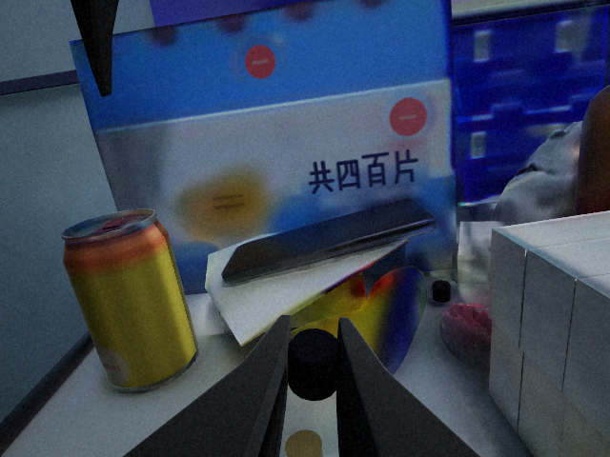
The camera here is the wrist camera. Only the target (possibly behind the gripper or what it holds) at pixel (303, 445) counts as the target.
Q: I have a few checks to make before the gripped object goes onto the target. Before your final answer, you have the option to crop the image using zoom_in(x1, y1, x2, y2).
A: zoom_in(210, 287, 380, 457)
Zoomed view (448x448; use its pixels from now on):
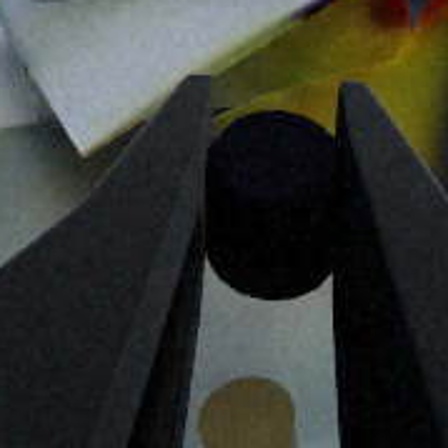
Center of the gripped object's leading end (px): (271, 246)
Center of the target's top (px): (246, 417)
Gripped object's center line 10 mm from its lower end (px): (275, 180)
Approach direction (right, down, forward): [0.14, 0.94, 0.32]
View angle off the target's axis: 42.0°
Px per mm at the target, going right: 8.6
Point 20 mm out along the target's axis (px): (220, 280)
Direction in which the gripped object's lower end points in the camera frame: [-0.02, 0.89, 0.45]
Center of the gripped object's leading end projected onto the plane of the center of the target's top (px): (295, 389)
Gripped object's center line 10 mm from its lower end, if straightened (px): (259, 172)
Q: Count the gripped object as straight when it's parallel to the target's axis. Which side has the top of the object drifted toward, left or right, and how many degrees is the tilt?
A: Right, 8.3°
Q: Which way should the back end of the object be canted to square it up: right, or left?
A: It should be canted left.
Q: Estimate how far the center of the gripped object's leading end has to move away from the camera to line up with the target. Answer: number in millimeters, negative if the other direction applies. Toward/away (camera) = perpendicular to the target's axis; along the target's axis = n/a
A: -2.3
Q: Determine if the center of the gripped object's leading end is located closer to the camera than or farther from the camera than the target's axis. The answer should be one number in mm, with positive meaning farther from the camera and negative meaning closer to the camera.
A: 2.3
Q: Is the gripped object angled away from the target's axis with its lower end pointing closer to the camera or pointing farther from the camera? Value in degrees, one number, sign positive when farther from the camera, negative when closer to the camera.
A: 9.1
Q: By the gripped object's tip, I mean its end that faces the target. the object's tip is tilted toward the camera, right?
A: no
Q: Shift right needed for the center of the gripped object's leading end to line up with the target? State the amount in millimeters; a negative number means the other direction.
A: -6.2
